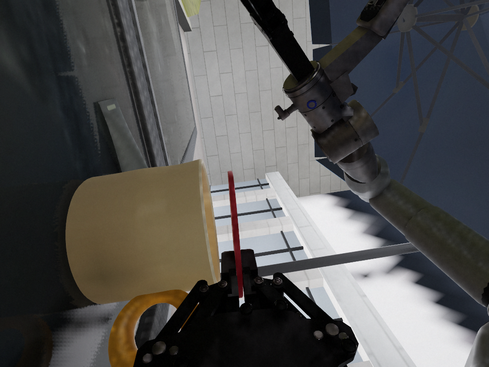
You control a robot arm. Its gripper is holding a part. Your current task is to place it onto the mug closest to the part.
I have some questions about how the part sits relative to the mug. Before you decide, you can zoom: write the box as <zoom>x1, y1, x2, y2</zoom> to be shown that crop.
<zoom>120, 70, 400, 350</zoom>
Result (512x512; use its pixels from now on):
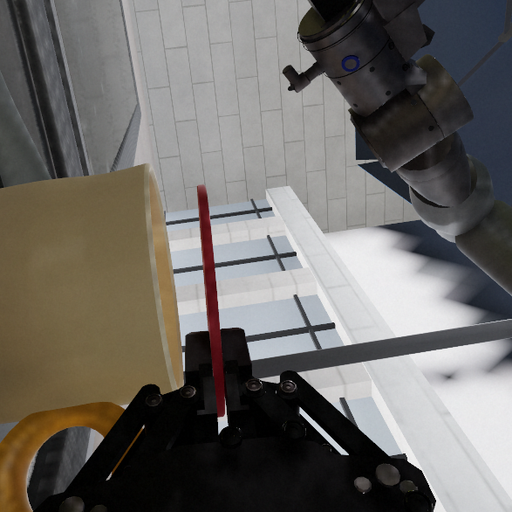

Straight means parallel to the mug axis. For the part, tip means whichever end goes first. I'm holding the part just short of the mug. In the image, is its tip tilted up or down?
Up

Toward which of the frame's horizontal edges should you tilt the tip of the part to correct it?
Toward the bottom edge

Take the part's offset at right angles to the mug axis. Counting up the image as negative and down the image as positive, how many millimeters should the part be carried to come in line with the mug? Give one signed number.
-9.6 mm

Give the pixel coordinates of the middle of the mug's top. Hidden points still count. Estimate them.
(167,278)

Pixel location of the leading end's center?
(205,296)

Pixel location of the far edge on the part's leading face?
(205,294)

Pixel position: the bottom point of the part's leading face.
(215,414)

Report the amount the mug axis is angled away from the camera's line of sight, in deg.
86°

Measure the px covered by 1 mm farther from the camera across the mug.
0.2

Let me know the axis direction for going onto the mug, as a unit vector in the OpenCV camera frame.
[-0.99, 0.14, -0.07]

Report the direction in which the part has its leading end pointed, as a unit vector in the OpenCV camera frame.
[-0.99, 0.08, -0.06]

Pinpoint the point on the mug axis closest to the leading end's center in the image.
(202,272)

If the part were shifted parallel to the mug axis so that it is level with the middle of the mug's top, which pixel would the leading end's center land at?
(171,302)

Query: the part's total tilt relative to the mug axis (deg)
3°
